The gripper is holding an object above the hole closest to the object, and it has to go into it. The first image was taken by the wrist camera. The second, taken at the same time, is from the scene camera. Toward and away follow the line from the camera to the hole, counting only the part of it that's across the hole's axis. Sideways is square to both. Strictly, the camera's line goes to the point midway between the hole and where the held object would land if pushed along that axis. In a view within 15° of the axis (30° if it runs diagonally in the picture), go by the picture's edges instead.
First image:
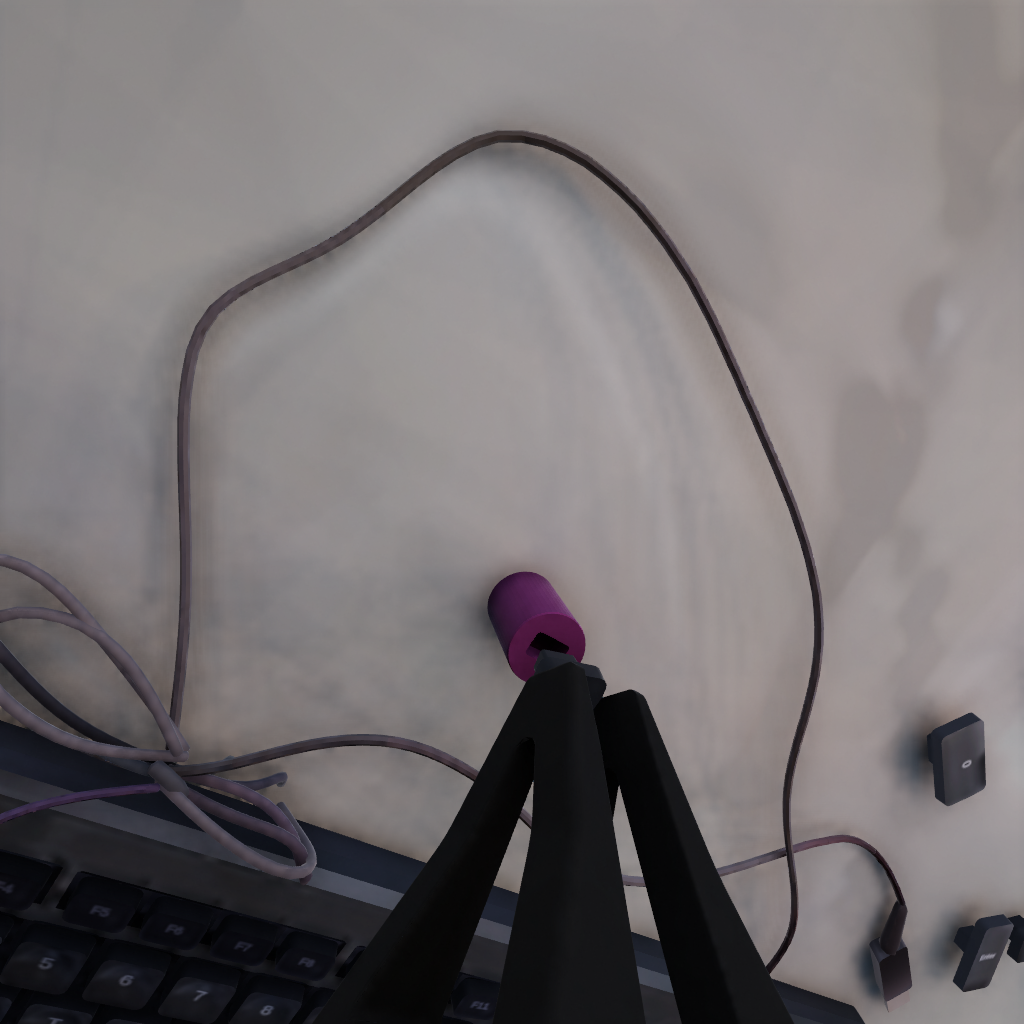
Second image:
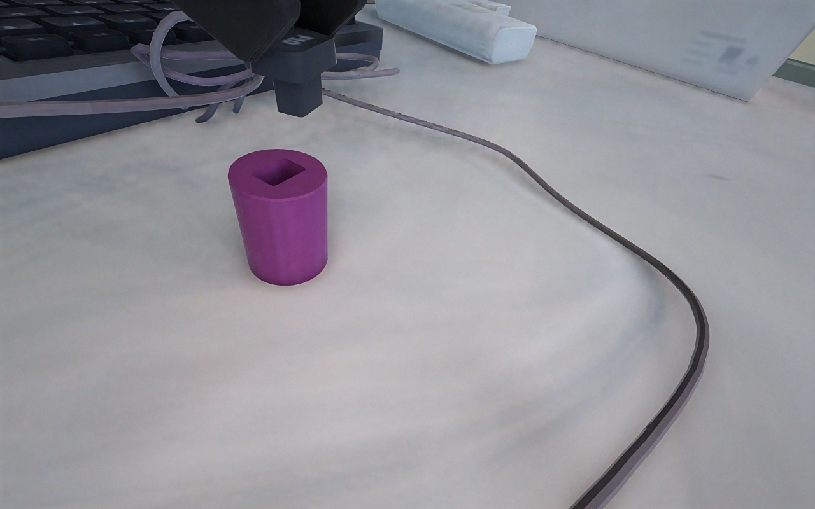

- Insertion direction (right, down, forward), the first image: [-0.23, -0.29, 0.93]
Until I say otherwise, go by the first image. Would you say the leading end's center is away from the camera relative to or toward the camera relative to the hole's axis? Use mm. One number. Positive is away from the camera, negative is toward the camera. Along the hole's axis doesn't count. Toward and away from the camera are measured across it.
-5.5
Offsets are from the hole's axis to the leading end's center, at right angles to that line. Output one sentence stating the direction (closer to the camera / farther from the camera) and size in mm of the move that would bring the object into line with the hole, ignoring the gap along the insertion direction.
Move it 5.5 mm farther from the camera.
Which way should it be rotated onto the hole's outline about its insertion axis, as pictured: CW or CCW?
CW
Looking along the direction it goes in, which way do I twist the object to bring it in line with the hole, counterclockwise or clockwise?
Twist it 13° clockwise.
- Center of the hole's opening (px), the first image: (547, 650)
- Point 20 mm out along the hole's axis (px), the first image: (573, 696)
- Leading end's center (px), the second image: (301, 106)
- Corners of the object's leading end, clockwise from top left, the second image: (276, 111), (299, 96), (324, 102), (302, 118)
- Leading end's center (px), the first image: (554, 662)
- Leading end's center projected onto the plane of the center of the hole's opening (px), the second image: (304, 168)
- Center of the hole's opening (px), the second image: (279, 171)
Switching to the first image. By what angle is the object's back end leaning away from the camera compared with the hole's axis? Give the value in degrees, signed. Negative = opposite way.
+3
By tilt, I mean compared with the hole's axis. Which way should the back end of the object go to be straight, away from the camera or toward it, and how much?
Toward the camera, 3 degrees.
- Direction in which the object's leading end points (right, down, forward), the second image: [-0.11, 0.70, 0.71]
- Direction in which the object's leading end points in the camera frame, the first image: [-0.24, -0.34, 0.91]
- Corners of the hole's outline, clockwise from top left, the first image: (539, 631), (570, 647), (555, 668), (524, 653)
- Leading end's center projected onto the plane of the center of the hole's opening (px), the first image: (538, 633)
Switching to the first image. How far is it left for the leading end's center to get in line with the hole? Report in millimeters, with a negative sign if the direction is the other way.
-0.1
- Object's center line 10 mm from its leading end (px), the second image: (294, 48)
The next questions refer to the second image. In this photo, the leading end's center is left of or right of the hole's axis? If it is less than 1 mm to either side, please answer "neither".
Right
